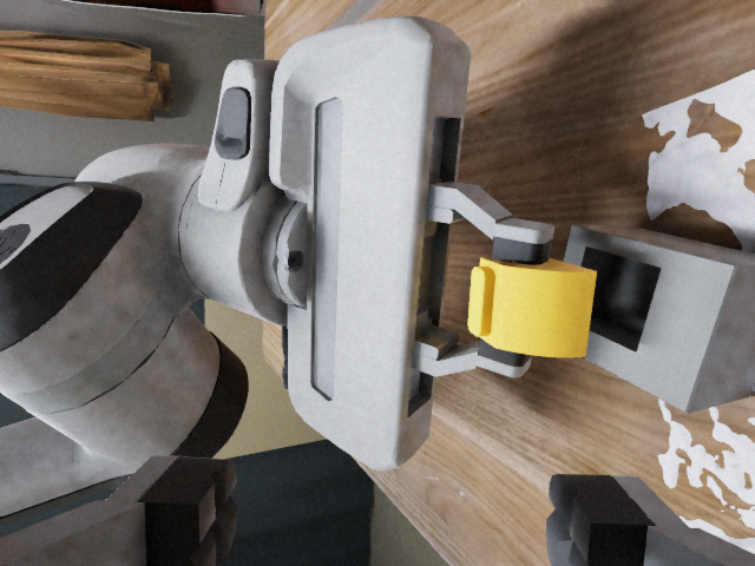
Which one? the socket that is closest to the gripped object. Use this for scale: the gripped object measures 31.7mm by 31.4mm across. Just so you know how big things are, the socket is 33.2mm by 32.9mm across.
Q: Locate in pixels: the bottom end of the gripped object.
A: [563, 303]

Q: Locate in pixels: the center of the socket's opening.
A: [609, 296]

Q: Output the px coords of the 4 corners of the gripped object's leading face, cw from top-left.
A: [543, 256], [597, 271], [586, 356], [535, 329]

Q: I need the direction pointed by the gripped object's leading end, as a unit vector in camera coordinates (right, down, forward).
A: [0.96, -0.03, 0.27]

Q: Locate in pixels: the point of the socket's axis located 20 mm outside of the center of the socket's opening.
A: [575, 298]

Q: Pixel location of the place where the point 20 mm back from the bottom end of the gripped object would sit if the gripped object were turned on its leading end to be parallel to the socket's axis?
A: [525, 305]

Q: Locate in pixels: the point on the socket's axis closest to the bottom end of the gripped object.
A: [574, 298]

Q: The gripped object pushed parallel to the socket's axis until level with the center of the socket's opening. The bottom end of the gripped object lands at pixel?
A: [598, 300]

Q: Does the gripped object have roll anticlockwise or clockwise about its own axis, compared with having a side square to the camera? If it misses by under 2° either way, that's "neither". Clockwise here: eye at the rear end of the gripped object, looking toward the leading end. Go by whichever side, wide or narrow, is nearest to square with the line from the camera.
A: clockwise

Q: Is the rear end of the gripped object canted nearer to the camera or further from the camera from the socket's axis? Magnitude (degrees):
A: 12° further

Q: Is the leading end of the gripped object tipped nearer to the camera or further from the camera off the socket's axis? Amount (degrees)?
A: 12° nearer

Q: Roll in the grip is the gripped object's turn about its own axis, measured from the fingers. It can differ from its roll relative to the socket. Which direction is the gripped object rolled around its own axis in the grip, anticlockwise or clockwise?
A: anticlockwise

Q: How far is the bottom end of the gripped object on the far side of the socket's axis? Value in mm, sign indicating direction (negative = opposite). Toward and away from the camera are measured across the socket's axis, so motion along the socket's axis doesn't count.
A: +5

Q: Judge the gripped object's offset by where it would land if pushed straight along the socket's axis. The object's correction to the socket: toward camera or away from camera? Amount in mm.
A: Toward camera, 5 mm.

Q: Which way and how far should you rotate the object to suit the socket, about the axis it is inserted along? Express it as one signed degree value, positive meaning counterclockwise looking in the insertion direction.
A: -5°

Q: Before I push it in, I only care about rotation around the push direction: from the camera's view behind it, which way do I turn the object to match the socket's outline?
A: Clockwise
